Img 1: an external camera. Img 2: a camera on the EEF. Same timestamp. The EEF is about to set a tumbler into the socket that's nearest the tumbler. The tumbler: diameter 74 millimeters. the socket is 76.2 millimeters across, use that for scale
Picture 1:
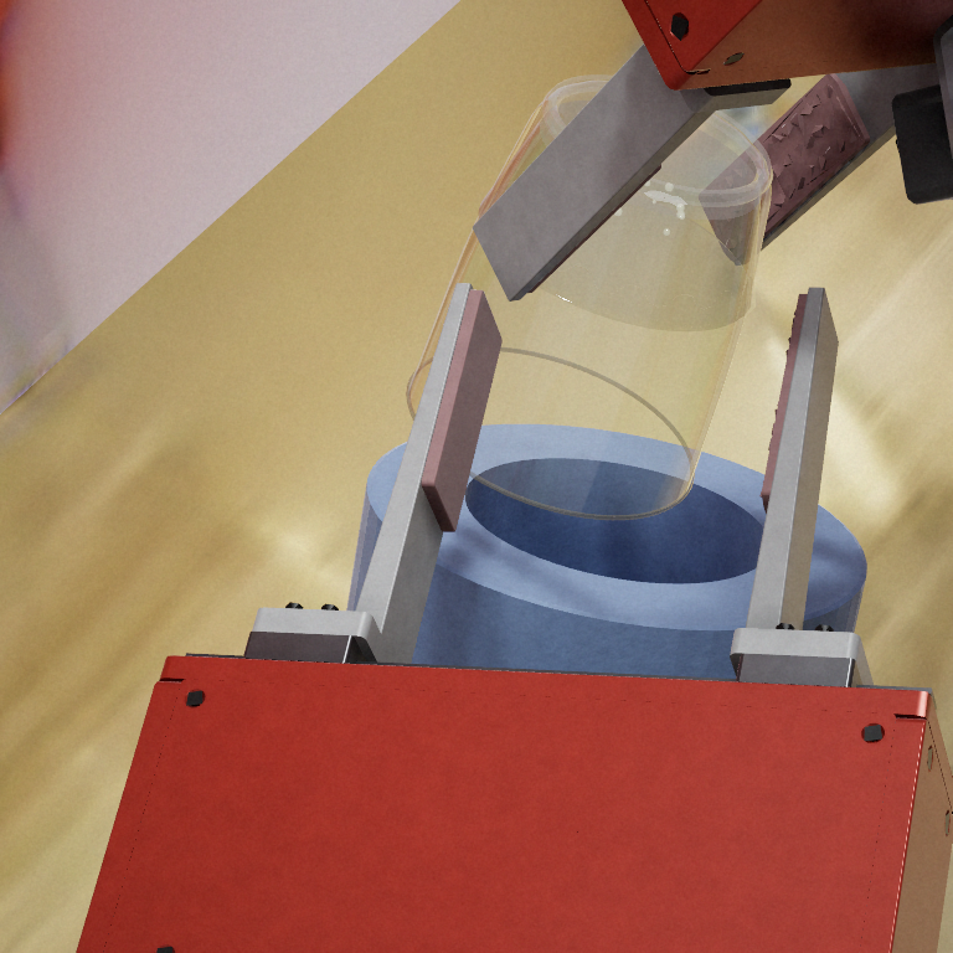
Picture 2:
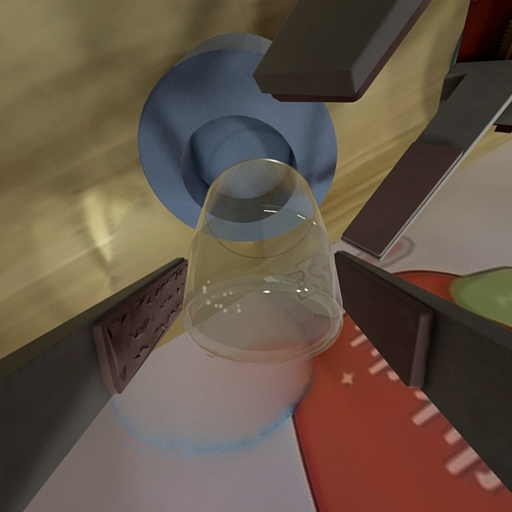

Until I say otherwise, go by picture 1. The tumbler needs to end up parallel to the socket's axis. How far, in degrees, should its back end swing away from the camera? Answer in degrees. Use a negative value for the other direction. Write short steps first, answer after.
If it were straight, the tumbler would be seen about 70° from end-on
It's seen about 61° from end-on
Its back end leans 70 - 61 = 9° nearer to the camera, so its leading end points further from the camera
Answer: 9

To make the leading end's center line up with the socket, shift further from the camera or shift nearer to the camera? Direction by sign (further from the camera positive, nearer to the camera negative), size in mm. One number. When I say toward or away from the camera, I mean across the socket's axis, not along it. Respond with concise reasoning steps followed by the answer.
Picture 1: leading end at (550, 432), socket at (617, 518)
Picture 2: leading end at (259, 216), socket at (239, 181)
Let g be the gap along the axis, d the offset away from picture 1's camera, and s the offset to the right in picture 1
s ≈ -20.0 mm
In picture 1 it looks 17.7 mm out along the axis: 0.93 g + 0.37 d = 17.7
In picture 2 it looks 15.3 mm across the axis (right is positive): -0.59 d - 0.8 s = 15.3
Solving: g = 18.6 mm, d = 1.2 mm
Answer: -1.2

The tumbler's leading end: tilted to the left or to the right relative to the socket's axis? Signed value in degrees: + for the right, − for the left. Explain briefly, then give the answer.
Leading end at (550, 432)
50 mm back along its center line: (614, 259)
If it were straight, that would be at (585, 239)
The difference has a component of 32.1 px to the right
At about 4.19 px/mm, that's 32.1 / 4.19 = 7.7 mm
Its back end leans asin(7.7 / 50) = 9° that way, so its leading end points to the left
Answer: -9

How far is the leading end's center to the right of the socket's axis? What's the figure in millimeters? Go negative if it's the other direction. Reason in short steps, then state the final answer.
Leading end at (550, 432), socket at (617, 518)
Gap along the axis ≈ 18.6 mm
Pushed straight in, it lands at (538, 501)
Its miss has a component of 81.2 px to the left
Scale that way ≈ 4.06 px/mm
Offset = 81.2 / 4.06 = 20.0 mm
Answer: -20.0

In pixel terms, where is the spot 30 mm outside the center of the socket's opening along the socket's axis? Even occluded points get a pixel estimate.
(639, 405)

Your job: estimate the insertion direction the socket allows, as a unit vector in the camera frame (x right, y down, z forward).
[-0.16, 0.92, 0.36]

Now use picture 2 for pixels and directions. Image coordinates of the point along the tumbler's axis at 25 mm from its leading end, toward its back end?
(260, 238)

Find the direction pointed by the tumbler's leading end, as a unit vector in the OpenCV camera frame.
[0.00, -0.65, 0.76]

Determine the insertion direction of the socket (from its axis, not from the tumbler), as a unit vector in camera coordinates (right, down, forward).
[0.00, -0.80, 0.60]

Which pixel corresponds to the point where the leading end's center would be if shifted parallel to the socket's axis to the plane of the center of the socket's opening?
(259, 199)

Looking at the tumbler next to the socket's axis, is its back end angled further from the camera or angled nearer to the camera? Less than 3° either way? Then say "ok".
Nearer

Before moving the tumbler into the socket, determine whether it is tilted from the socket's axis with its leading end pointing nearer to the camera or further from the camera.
Further

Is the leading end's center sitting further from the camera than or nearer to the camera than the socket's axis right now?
Further

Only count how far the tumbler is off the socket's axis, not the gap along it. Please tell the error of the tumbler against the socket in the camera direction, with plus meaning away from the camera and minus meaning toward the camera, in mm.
+14.4 mm
